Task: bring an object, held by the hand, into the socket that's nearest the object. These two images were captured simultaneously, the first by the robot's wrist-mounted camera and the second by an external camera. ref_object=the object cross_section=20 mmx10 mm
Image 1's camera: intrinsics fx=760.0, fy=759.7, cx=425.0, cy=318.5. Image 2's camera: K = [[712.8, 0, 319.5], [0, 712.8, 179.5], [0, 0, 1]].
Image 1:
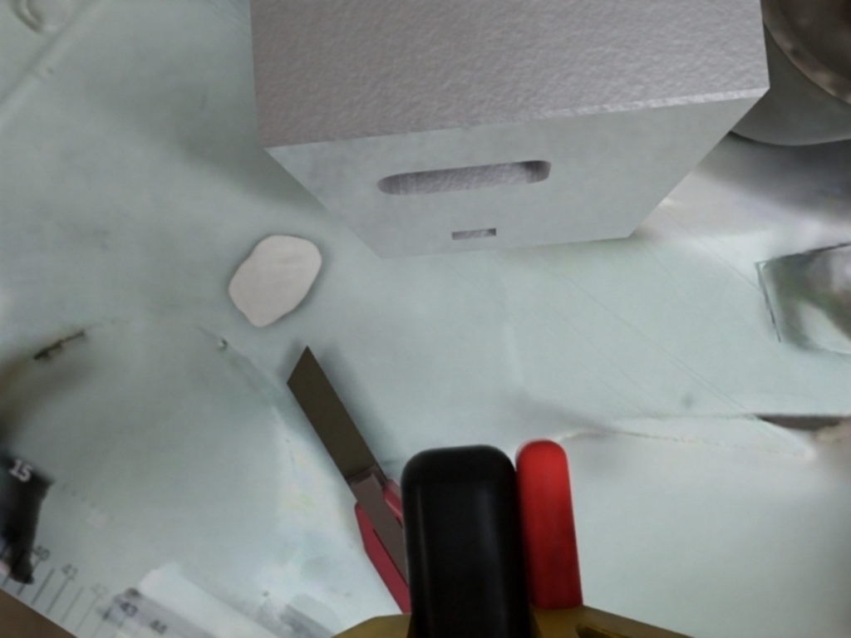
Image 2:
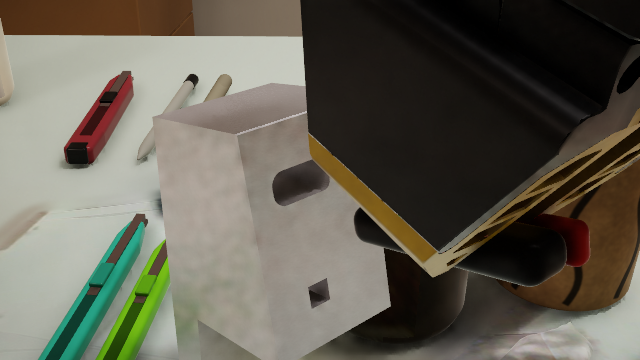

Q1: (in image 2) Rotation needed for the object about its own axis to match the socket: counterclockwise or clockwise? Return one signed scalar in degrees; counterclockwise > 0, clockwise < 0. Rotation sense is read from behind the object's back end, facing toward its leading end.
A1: 2
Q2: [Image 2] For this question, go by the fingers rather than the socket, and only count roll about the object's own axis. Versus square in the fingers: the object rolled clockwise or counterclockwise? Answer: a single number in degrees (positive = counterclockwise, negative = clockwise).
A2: 2
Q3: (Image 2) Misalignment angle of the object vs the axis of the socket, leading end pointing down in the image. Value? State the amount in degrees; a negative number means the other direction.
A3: 3
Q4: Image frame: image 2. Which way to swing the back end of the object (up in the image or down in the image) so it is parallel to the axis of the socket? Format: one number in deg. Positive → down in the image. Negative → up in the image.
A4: 3
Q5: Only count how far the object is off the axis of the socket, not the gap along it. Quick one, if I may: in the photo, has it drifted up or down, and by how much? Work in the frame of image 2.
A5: Down, 3 mm
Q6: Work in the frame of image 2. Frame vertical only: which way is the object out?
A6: Toward the bottom
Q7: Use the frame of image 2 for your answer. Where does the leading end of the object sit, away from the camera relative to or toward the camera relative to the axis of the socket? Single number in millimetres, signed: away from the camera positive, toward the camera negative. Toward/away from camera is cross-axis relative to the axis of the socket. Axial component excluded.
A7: 1
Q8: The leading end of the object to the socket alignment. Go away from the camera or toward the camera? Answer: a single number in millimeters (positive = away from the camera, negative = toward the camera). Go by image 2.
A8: -1
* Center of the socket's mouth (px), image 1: (463, 179)
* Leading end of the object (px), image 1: (482, 444)
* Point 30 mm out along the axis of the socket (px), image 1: (483, 431)
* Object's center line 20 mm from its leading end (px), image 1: (499, 615)
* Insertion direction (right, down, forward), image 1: [-0.07, -0.99, 0.08]
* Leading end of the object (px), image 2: (376, 213)
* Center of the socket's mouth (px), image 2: (301, 181)
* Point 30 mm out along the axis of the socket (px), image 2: (371, 200)
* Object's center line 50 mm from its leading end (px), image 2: (546, 251)
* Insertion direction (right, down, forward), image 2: [-0.63, -0.16, 0.76]
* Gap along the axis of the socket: 32 mm
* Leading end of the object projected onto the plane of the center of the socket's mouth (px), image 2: (302, 191)
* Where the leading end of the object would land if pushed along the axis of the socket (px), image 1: (462, 185)
